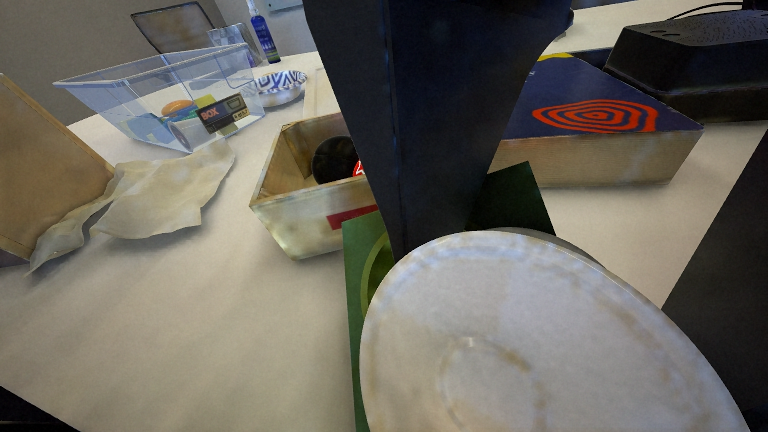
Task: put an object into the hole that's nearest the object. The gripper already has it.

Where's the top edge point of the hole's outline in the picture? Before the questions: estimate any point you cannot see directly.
(424, 222)
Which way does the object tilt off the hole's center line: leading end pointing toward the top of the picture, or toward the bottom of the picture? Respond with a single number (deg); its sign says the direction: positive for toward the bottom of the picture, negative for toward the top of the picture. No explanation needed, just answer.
-0.5
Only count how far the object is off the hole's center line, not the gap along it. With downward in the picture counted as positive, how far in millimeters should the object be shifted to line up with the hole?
-4.5 mm
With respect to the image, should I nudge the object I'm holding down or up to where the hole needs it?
up
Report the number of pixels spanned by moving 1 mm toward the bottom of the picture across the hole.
3.1
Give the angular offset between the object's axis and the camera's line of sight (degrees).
11.2
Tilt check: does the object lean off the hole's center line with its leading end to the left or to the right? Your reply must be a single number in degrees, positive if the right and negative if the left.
1.1
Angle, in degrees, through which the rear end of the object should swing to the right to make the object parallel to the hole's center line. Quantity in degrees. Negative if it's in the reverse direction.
1.1
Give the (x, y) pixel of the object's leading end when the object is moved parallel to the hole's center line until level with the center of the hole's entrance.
(511, 316)
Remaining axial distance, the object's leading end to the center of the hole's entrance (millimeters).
2.6 mm
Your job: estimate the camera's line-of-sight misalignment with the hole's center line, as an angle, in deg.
21.6
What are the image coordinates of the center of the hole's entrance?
(427, 295)
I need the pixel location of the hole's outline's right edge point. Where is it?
(513, 300)
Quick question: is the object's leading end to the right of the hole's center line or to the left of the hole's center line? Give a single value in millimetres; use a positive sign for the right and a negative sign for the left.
24.8
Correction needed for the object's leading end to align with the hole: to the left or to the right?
left
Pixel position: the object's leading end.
(511, 318)
